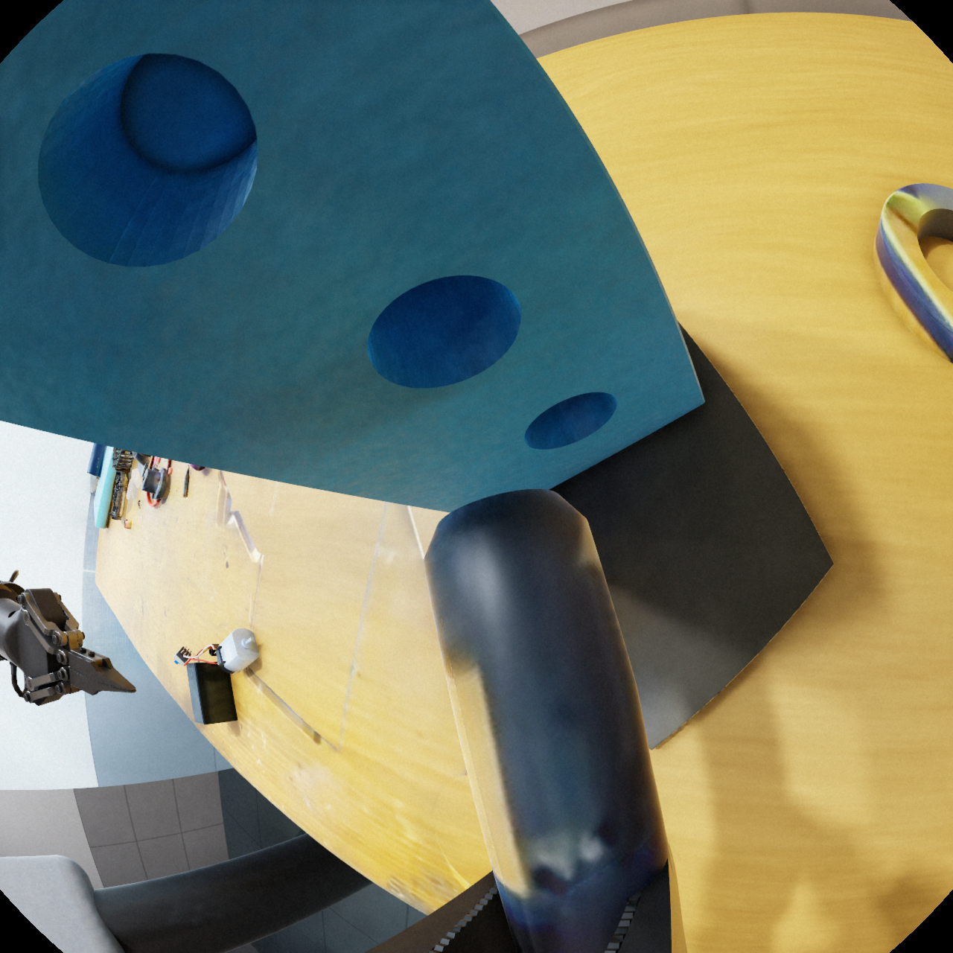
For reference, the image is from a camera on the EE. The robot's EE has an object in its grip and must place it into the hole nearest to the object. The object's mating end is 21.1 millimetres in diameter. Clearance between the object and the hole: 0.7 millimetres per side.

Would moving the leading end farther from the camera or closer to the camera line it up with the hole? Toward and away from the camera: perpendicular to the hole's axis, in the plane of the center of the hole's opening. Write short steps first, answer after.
Leading end at x=499, y=515, hole at x=446, y=338
Gap along the axis ≈ 25.1 mm
Pushed straight in, it lands at x=447, y=363
Its miss has a component of 24.3 px farther from the camera
Scale that way ≈ 4.34 px/mm
Offset = 24.3 / 4.34 = 5.6 mm
Final answer: Closer

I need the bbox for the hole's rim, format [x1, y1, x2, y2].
[367, 275, 521, 388]

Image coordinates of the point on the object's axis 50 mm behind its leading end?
x=587, y=887

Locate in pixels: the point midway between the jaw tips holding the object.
x=601, y=850

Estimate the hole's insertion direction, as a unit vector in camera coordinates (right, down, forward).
[-0.29, -0.87, 0.39]

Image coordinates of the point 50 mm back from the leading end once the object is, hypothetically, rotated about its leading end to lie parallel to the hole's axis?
x=619, y=877

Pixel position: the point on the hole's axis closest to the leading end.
x=504, y=498

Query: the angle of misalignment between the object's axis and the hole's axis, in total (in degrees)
5°
